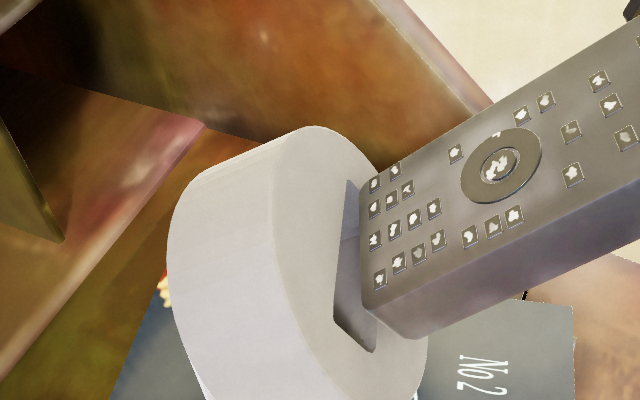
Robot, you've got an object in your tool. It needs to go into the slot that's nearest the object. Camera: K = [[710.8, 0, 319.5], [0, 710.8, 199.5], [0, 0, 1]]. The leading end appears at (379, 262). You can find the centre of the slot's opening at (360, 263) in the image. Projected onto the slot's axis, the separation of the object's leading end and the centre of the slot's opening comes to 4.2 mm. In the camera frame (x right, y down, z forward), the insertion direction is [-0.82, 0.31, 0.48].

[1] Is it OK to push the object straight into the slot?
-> No. Tilt the object's rear end 10 degrees down in the image, pivoting on its leading end. Shift the object 1.6 mm up in the image and 5.2 mm closer to the camera. Then slide it straight in.

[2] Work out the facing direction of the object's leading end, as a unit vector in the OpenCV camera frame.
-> [-0.75, 0.46, 0.47]

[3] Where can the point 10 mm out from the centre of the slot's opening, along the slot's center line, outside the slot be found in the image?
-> (386, 255)

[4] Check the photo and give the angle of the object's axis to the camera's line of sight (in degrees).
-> 64

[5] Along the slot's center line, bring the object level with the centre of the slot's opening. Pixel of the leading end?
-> (368, 265)
